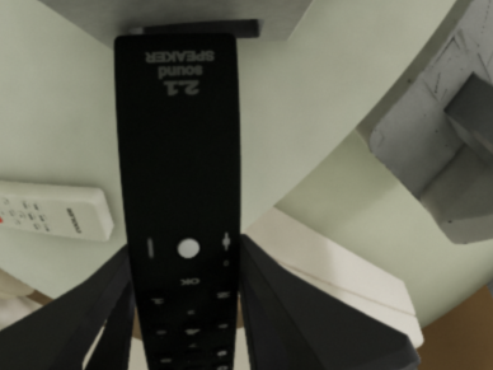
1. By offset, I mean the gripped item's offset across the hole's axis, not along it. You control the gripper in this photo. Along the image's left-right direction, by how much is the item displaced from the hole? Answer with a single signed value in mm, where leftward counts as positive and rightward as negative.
+8.0 mm
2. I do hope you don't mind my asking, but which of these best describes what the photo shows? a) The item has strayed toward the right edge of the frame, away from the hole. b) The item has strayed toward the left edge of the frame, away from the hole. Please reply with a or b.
b
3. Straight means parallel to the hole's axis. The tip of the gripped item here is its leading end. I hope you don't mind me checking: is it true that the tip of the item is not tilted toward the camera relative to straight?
No
